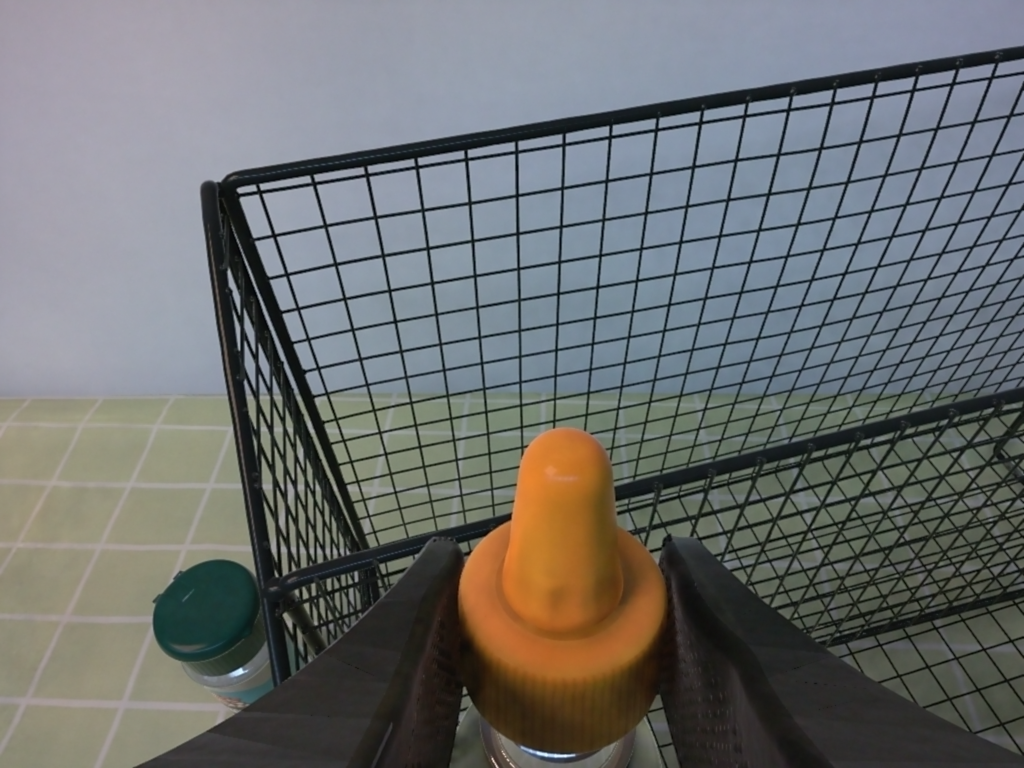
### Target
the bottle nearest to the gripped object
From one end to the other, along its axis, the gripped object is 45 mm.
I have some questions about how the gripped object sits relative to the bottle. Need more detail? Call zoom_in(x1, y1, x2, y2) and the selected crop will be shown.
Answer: zoom_in(320, 288, 800, 768)
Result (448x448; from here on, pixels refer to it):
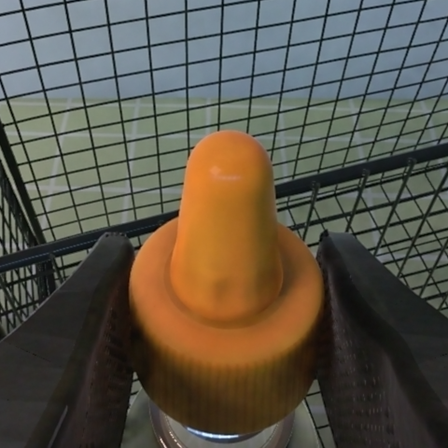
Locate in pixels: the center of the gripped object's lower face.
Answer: (223, 344)
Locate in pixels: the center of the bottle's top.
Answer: (222, 394)
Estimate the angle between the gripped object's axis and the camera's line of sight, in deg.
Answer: 33°
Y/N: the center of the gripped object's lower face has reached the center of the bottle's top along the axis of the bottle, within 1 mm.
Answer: No
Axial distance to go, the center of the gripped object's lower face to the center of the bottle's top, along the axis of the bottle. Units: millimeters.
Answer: 37.7 mm
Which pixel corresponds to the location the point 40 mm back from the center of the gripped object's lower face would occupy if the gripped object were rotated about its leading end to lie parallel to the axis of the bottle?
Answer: (230, 226)
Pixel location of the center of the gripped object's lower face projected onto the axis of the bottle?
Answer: (225, 328)
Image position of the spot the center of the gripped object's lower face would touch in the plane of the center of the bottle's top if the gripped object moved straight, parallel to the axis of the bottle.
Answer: (220, 408)
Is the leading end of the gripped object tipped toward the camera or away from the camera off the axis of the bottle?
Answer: Toward
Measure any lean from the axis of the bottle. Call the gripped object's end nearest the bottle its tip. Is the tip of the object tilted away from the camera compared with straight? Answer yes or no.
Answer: no
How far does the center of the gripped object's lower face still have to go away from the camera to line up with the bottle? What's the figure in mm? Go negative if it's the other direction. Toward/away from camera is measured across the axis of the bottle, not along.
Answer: 2.7
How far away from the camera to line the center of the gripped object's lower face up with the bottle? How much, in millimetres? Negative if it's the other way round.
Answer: 2.7
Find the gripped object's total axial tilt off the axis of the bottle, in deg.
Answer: 13°
